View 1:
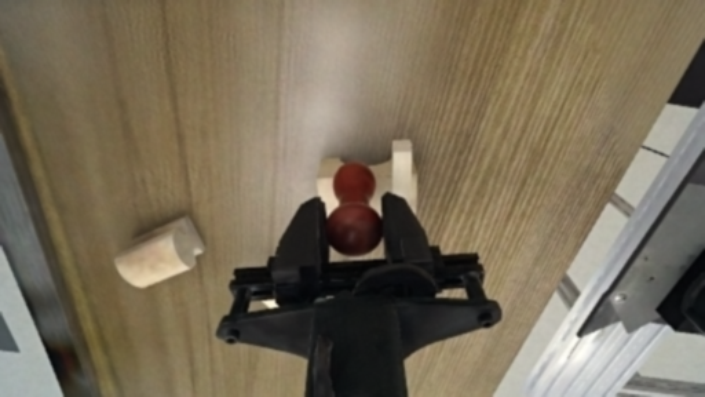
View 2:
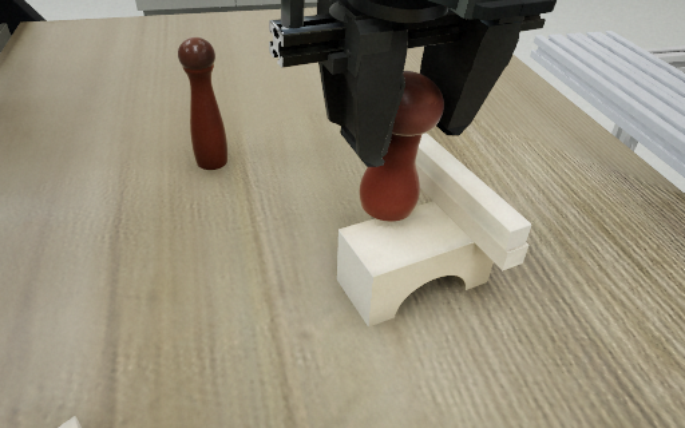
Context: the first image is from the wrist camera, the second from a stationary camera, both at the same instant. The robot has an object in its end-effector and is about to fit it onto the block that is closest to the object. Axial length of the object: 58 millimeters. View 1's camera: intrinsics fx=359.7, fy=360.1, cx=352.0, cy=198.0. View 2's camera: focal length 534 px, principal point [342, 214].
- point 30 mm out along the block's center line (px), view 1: [353, 225]
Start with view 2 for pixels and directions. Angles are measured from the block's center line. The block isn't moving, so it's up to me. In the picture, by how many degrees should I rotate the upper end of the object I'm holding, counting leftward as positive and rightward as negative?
3.0°
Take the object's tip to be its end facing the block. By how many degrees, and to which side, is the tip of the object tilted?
3.0° to the left
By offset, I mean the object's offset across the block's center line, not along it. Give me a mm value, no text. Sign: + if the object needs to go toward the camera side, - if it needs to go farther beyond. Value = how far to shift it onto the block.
14
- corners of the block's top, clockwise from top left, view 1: [315, 178], [391, 174], [391, 216], [321, 219]
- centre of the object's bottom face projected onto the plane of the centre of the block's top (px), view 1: [354, 174]
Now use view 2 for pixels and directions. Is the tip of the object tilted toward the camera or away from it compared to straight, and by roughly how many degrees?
Away from the camera, 2.9°
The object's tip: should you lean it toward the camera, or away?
toward
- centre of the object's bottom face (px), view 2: [387, 203]
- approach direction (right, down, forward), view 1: [0.02, -0.50, 0.87]
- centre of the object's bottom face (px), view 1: [354, 178]
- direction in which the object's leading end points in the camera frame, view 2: [-0.07, 0.74, 0.67]
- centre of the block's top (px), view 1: [354, 198]
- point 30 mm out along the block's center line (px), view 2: [412, 174]
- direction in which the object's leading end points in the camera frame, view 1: [0.01, -0.56, 0.83]
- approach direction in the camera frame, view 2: [-0.03, 0.78, 0.63]
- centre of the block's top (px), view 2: [404, 235]
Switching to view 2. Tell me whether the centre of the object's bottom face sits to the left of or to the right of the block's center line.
left
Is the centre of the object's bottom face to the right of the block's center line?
no
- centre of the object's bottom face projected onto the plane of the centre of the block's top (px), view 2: [386, 212]
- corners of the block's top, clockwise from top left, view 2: [337, 228], [430, 201], [471, 242], [373, 276]
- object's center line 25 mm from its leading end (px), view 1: [354, 202]
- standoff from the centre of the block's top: 5 mm
